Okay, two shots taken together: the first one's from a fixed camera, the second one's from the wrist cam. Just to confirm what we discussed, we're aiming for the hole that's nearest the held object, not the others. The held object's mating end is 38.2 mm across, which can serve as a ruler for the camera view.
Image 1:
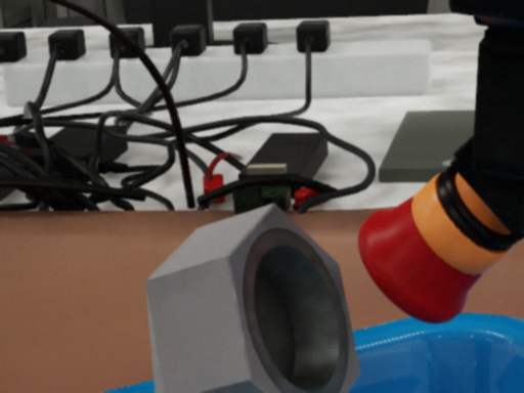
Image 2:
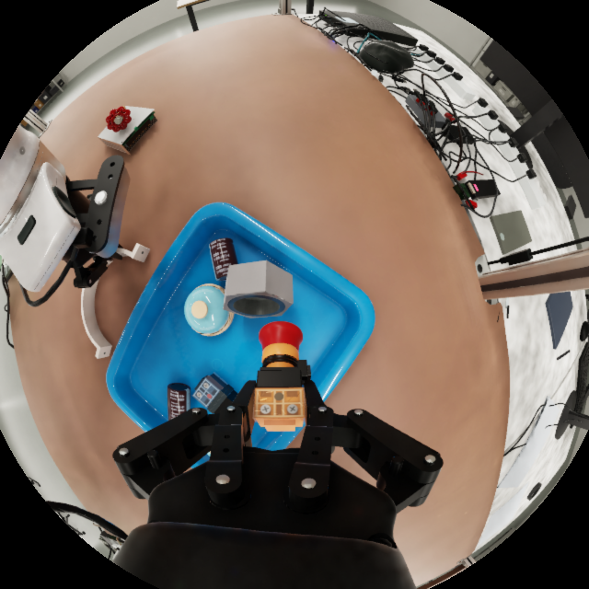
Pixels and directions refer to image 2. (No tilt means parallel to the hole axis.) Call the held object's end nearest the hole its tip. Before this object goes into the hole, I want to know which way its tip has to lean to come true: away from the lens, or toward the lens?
Toward the lens
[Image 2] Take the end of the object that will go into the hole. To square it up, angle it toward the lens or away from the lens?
Toward the lens
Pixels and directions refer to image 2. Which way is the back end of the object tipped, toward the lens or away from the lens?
Toward the lens
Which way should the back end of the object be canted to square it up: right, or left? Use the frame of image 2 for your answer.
It should be canted right.
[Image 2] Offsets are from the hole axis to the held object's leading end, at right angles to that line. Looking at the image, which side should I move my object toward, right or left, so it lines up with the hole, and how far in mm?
Left, 22.1 mm
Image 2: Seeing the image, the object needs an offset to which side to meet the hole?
The left
